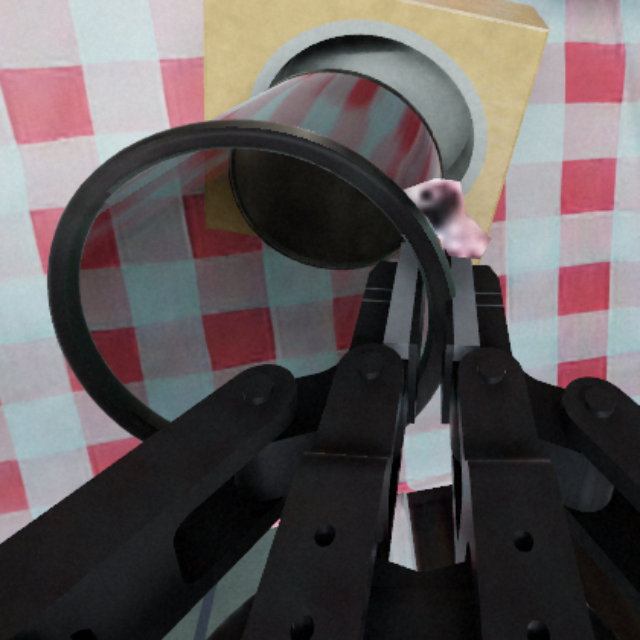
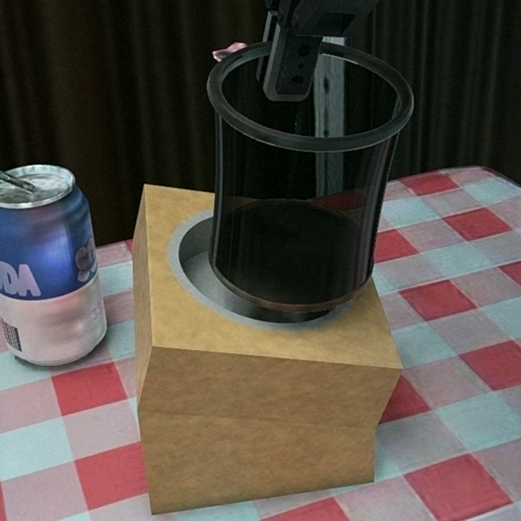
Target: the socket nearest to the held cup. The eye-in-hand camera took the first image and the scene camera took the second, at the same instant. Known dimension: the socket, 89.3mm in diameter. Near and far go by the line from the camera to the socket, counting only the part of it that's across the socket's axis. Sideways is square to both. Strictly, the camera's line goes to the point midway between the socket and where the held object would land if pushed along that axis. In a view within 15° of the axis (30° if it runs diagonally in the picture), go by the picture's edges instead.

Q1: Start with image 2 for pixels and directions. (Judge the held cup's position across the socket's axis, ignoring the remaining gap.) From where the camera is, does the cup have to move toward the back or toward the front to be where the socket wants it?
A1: back
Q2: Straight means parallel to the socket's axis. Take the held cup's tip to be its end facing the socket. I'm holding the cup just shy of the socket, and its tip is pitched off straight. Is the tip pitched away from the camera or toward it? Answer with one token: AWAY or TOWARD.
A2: AWAY
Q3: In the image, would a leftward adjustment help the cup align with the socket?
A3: Yes
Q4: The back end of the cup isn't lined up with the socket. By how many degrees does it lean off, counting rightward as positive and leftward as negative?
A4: -9.0°
